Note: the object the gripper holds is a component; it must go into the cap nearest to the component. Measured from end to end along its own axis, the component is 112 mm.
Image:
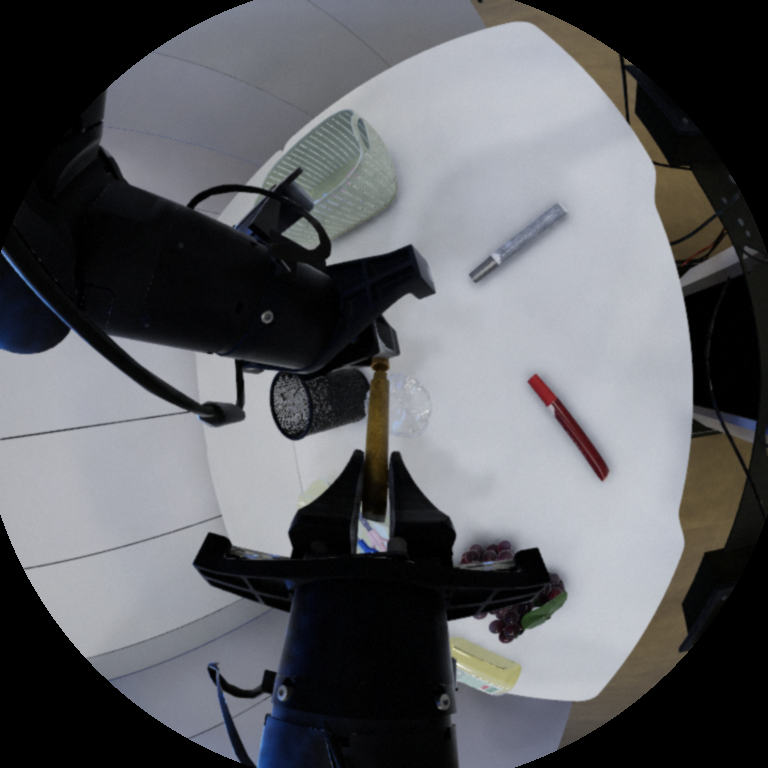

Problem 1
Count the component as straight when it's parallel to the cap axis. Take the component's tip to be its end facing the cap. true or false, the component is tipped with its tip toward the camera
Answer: false
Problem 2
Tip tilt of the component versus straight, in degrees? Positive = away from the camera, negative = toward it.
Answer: +10°
